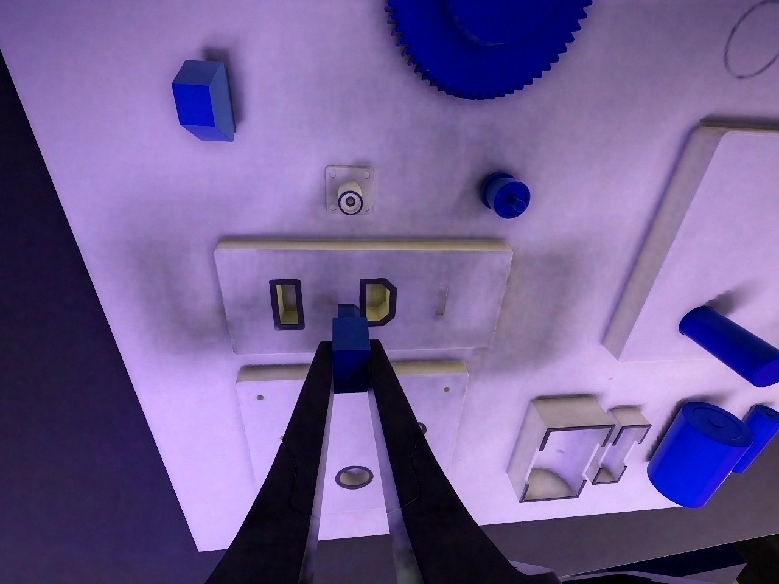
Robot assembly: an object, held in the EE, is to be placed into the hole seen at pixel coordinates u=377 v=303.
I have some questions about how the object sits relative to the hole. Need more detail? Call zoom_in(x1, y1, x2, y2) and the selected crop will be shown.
zoom_in(260, 270, 410, 420)
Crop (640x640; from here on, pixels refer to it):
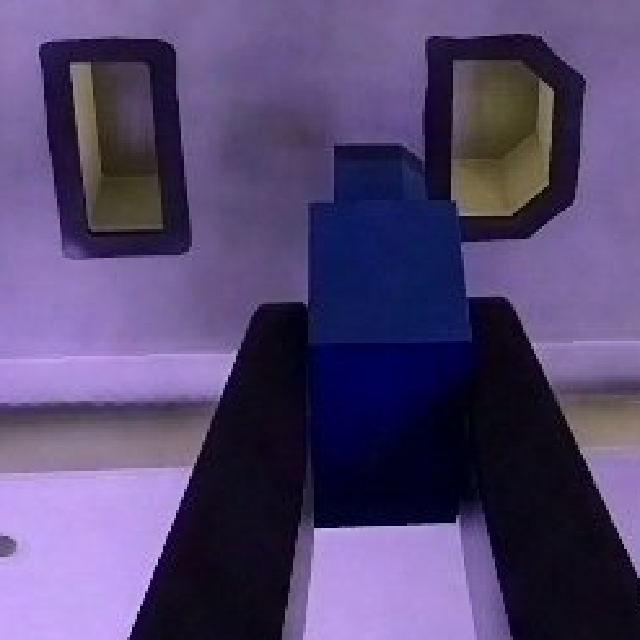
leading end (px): (377, 215)
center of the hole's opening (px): (502, 142)
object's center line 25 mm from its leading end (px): (386, 423)
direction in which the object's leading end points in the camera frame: [-0.12, -0.59, 0.80]
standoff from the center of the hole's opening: 0.012 m
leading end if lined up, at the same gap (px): (513, 209)
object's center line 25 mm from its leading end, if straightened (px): (382, 397)

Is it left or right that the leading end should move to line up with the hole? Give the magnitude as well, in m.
right, 0.012 m

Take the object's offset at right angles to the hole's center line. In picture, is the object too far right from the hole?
No

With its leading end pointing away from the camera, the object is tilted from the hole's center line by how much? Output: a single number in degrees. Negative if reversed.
-6

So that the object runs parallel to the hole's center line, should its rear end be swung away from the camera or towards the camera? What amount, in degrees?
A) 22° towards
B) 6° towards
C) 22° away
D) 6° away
B

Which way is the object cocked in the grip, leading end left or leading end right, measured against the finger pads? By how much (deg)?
0°
